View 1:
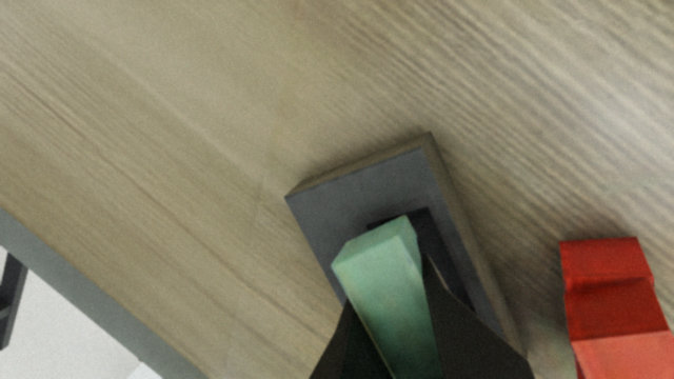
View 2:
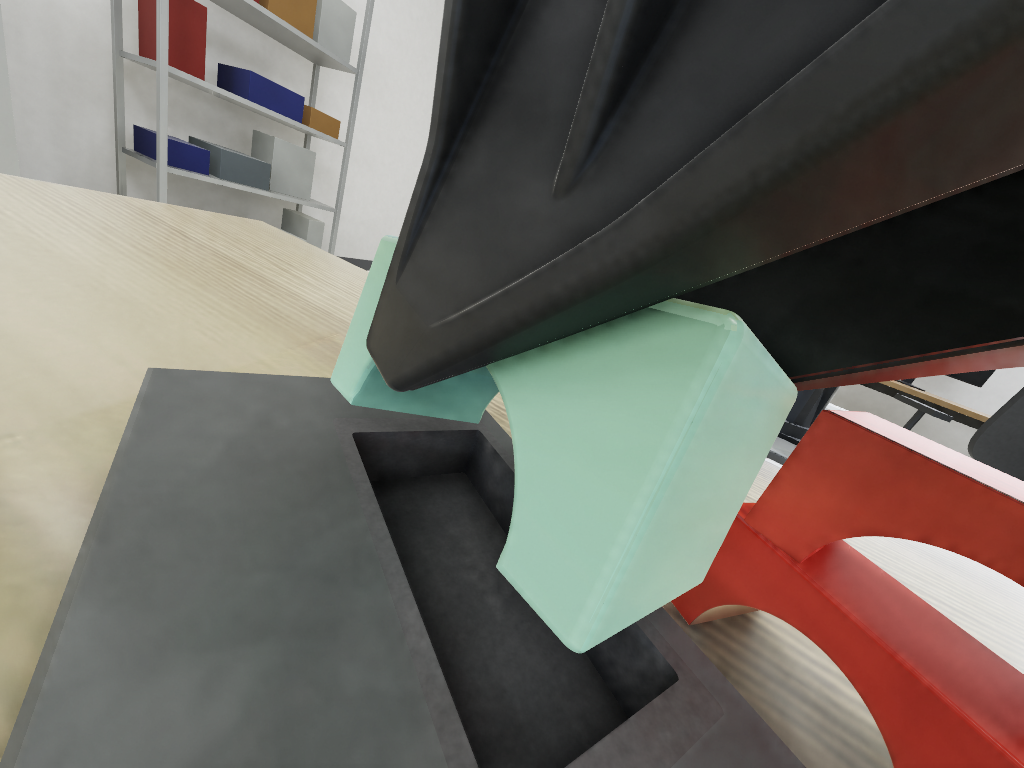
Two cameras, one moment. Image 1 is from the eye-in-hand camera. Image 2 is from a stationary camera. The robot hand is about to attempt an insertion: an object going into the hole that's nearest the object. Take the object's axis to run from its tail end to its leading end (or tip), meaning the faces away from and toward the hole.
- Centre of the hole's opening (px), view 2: (484, 531)
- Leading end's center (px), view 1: (408, 288)
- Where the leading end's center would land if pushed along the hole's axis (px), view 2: (461, 528)
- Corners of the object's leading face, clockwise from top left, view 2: (327, 381), (454, 404), (701, 587), (575, 663)
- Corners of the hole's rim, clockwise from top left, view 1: (365, 224), (427, 206), (481, 323), (419, 332)
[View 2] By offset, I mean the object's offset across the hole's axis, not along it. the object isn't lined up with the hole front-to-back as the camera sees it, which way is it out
forward, toward the camera
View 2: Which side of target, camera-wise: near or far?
Near.
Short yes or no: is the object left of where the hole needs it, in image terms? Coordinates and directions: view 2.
Yes
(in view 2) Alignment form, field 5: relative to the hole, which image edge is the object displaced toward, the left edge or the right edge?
Left edge
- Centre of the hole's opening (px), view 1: (423, 273)
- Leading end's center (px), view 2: (483, 467)
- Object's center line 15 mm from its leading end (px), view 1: (404, 303)
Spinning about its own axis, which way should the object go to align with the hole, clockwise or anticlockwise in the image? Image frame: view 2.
It should go clockwise.
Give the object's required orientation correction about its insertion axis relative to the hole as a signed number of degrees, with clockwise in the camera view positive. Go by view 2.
5.8°
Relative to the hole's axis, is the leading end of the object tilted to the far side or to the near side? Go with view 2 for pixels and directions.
Near side
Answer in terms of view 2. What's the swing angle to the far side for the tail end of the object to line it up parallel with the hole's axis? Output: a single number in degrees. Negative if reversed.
-13.4
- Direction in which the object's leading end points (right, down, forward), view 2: [-0.38, 0.92, 0.12]
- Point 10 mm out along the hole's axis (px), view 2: (502, 485)
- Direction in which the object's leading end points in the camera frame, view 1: [0.25, -0.20, 0.95]
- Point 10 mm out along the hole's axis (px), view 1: (418, 286)
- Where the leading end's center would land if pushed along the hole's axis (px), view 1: (414, 272)
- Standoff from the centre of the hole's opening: 12.8 mm
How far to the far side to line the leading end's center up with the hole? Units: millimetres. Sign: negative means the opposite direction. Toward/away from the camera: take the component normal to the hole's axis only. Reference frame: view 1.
-1.1
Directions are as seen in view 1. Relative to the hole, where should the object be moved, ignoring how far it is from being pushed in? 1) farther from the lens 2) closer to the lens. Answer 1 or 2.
2
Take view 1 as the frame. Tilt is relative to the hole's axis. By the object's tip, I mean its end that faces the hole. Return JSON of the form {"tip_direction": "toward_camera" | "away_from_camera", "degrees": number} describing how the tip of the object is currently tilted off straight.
{"tip_direction": "away_from_camera", "degrees": 13.3}
